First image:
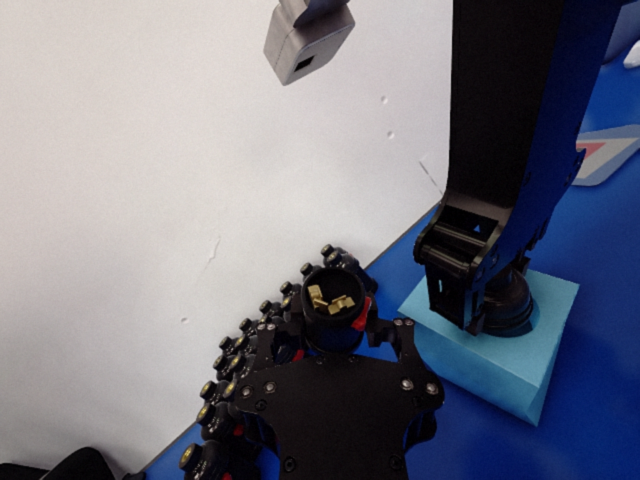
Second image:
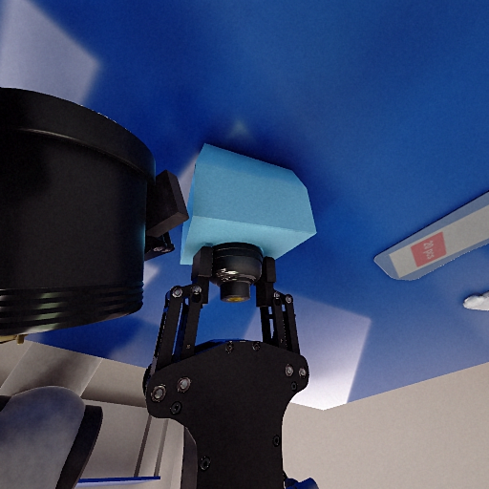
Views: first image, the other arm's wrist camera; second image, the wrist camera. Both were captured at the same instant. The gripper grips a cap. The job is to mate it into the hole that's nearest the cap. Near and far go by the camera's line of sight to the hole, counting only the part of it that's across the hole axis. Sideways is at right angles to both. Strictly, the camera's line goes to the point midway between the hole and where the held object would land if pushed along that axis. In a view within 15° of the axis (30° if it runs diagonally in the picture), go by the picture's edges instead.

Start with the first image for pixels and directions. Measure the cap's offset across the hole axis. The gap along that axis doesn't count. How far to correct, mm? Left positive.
-3 mm
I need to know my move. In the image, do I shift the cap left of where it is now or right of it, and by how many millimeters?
Right of it, 3 mm
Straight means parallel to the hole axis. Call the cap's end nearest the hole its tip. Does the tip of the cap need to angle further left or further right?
Further left
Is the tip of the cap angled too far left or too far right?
Too far right
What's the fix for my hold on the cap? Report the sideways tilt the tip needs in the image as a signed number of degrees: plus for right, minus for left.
-5°
